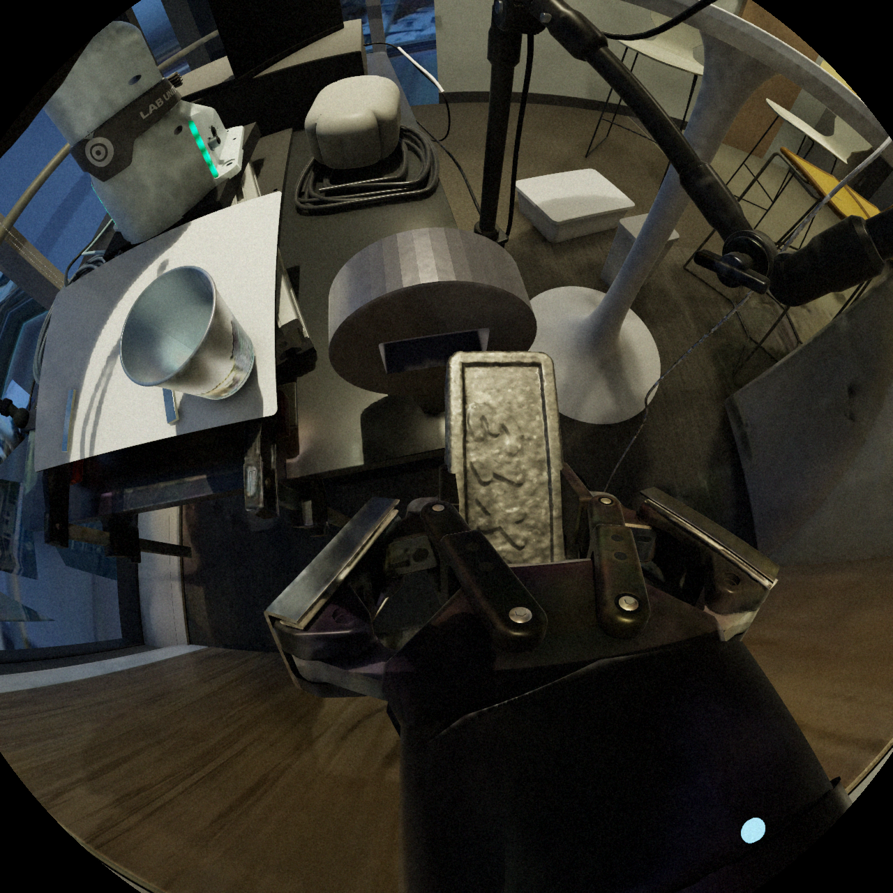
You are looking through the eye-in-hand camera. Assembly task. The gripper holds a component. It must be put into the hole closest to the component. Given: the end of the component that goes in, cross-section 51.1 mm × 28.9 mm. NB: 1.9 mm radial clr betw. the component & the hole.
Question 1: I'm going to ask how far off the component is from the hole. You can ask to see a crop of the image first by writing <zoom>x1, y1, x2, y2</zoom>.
<zoom>290, 190, 700, 600</zoom>
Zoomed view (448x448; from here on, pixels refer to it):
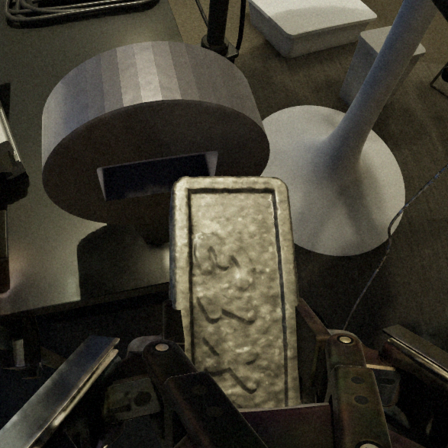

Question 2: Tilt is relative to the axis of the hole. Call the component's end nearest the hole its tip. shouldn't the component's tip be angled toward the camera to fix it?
no

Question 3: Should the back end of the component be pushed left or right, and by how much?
Right, 8°

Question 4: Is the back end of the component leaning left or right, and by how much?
Left, 8°

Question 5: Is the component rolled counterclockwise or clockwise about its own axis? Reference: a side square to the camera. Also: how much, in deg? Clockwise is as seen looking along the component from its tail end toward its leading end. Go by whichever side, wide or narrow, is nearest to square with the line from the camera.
Clockwise, 10°

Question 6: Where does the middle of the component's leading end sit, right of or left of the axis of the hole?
Right

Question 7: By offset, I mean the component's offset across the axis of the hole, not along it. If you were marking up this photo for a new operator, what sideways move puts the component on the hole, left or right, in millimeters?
Left, 30 mm

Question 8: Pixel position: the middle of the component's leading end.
(225, 186)

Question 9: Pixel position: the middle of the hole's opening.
(158, 177)

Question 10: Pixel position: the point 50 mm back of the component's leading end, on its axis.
(232, 295)

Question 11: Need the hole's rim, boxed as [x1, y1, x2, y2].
[94, 150, 218, 201]

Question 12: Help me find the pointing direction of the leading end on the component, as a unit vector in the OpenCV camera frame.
[-0.02, -0.98, 0.18]

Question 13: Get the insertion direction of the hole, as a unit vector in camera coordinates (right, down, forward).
[-0.15, -0.95, 0.27]

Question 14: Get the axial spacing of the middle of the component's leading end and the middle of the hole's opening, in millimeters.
12 mm

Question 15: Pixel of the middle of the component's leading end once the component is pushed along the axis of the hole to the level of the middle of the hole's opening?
(220, 164)

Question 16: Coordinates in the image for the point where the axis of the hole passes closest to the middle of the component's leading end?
(161, 199)
